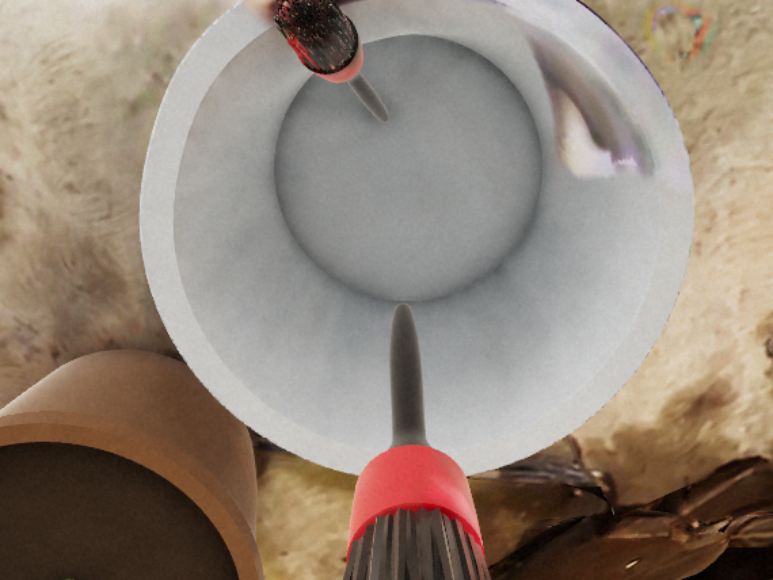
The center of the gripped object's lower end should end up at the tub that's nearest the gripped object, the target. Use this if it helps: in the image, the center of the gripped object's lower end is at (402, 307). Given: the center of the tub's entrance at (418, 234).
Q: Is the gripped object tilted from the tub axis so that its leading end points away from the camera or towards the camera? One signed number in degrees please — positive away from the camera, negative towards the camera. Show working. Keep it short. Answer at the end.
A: If it were straight, the gripped object would be seen about 19° from end-on
It's seen about 20° from end-on
Its back end leans 20 - 19 = 1° away from the camera, so its leading end points towards the camera
Answer: -1
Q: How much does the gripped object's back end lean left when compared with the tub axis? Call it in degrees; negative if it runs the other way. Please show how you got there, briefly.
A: Leading end at (402, 307)
50 mm back along its center line: (405, 357)
If it were straight, that would be at (405, 353)
The difference has a component of 0.6 px left
At about 2.86 px/mm, that's 0.6 / 2.86 = 0.2 mm
Its back end leans asin(0.2 / 50) = 0° that way
Answer: 0
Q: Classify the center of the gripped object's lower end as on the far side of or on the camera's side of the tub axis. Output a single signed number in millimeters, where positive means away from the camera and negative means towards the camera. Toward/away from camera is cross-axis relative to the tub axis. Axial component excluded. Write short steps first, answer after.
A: Leading end at (402, 307), tub at (418, 234)
Gap along the axis ≈ 31.9 mm
Pushed straight in, it lands at (401, 283)
Its miss has a component of 47.4 px away from the camera
Scale that way ≈ 2.29 px/mm
Offset = 47.4 / 2.29 = 20.7 mm
Answer: 20.7
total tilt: 2°
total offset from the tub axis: 22.7 mm
